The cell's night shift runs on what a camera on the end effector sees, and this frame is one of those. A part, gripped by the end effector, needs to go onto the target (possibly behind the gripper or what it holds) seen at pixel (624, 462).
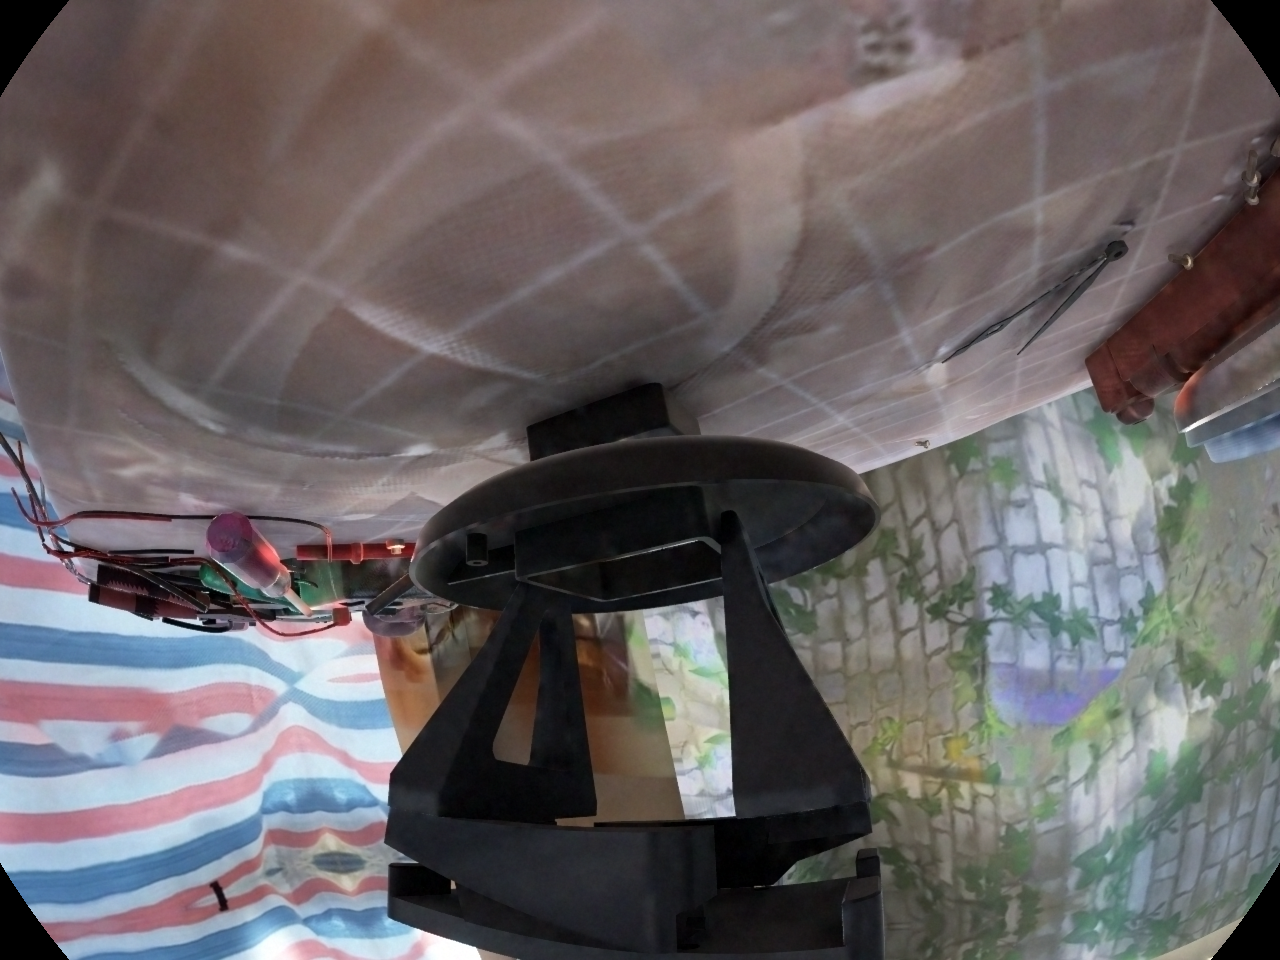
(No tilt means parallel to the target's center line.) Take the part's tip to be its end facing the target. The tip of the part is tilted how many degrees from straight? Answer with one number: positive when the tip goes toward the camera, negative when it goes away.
-9°
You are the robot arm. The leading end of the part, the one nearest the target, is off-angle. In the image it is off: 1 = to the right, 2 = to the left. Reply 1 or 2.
1
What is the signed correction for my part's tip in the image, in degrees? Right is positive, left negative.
-4°
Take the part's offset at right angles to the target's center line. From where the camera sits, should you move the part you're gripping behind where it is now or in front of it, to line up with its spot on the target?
Behind
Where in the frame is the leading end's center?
(635, 530)
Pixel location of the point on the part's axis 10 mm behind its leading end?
(639, 563)
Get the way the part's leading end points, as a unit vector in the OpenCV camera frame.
[-0.12, -0.91, 0.39]
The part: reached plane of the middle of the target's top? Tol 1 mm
no
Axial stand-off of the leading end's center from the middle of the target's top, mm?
24.5 mm
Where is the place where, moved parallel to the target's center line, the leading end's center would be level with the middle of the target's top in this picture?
(620, 450)
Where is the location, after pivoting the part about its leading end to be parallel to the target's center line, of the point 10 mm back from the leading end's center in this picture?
(642, 564)
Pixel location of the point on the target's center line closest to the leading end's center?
(638, 535)
